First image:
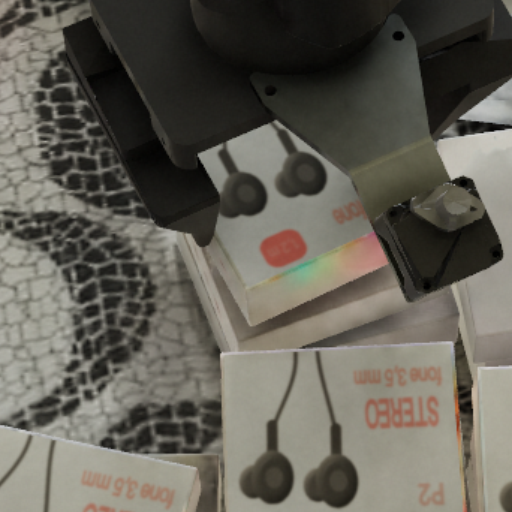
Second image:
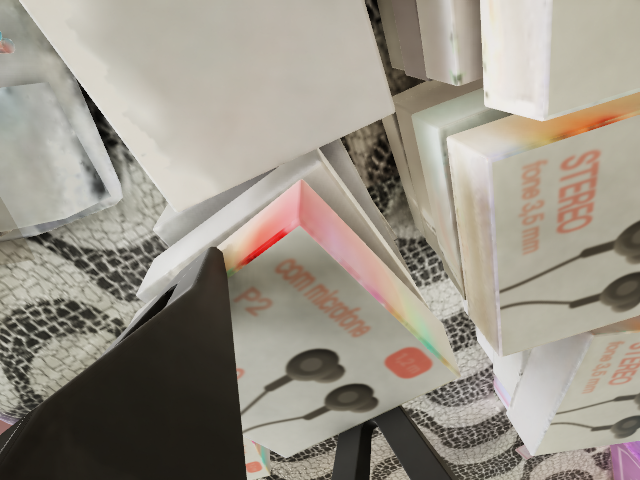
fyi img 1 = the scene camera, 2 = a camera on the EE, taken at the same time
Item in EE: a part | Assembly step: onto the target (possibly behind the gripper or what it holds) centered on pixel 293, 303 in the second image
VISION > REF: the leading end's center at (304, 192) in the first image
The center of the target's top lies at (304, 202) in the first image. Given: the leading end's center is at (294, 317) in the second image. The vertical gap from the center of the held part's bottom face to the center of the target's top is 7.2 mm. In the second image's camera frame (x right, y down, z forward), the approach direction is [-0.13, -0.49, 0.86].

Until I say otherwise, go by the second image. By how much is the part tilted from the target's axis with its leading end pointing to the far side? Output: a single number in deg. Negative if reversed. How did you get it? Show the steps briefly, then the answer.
If it were straight, the part would be seen about 42° from end-on
It's seen about 46° from end-on
Its rear end leans 46 - 42 = 4° to the far side, so its leading end points to the near side
So: -4
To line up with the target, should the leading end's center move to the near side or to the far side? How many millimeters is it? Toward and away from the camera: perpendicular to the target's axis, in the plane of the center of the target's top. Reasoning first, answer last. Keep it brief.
The second image: leading end at (294, 317), target at (293, 303)
The first image: leading end at (304, 192), target at (304, 202)
Let g be the gap along the axis, d the offset away from the second image's camera, and s the offset to the right in the second image
s ≈ 0.0 mm
In the second image it looks 4.7 mm out along the axis: 0.64 g + 0.77 d = 4.7
In the first image it looks -0.2 mm across the axis (right is positive): -0.98 d - 0.2 s = -0.2
Solving: g = 7.1 mm, d = 0.2 mm
So: 0.2 mm to the near side
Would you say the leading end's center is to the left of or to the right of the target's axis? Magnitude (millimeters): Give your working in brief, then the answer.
Leading end at (294, 317), target at (293, 303)
Gap along the axis ≈ 7.2 mm
Pushed straight on, it lands at (293, 303)
Its miss has a component of 0.1 px left
Scale that way ≈ 2.77 px/mm
Offset = 0.1 / 2.77 = 0.0 mm
So: 0.0 mm
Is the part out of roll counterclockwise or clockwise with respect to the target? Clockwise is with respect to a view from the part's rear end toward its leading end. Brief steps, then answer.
Across its leading end, its midline runs from (222, 362) to (382, 260)
Matched to the target, that would run from (215, 357) to (389, 267)
So it's rolled about 6° counterclockwise
So: counterclockwise
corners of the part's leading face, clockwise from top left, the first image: (151, 154), (354, 65), (459, 232), (250, 328)
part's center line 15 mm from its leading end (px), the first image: (301, 167)
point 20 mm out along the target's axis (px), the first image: (304, 175)
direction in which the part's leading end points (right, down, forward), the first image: [0.00, 0.49, 0.87]
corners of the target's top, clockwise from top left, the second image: (135, 296), (320, 161), (428, 308), (274, 399)
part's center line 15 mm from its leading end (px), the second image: (292, 352)
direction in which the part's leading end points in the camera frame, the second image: [-0.02, -0.56, 0.83]
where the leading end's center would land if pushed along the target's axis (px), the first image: (304, 202)
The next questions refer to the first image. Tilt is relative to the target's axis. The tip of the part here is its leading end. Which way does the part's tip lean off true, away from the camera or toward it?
Toward
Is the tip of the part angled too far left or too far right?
Too far right
